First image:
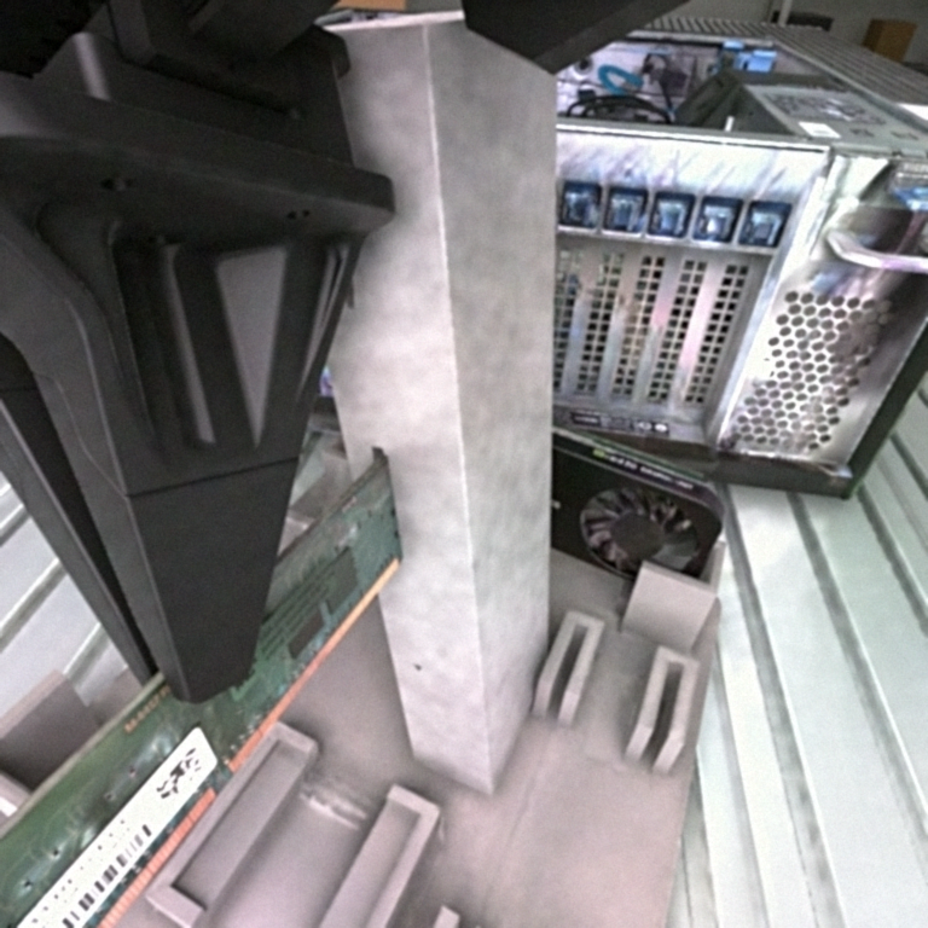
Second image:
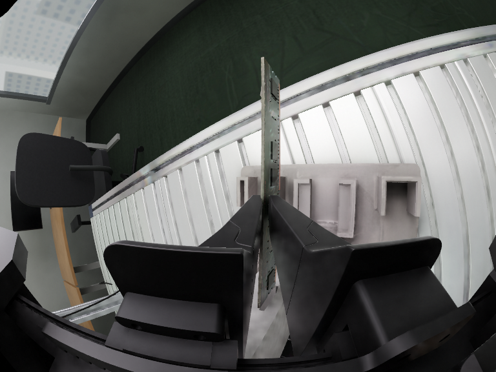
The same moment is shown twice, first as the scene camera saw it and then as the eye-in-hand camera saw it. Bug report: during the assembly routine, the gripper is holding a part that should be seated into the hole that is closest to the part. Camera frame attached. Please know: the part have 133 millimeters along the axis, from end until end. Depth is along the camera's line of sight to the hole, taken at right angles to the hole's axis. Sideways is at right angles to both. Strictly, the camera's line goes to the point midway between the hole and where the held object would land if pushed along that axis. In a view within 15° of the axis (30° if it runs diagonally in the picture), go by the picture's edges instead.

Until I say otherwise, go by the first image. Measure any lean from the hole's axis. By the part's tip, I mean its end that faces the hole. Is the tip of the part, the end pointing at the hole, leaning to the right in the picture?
Yes
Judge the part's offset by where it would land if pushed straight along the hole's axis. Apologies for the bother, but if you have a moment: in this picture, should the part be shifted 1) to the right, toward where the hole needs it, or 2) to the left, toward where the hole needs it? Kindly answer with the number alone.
2
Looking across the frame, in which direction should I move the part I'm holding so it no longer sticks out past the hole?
To the left.
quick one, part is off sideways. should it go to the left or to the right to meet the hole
to the left
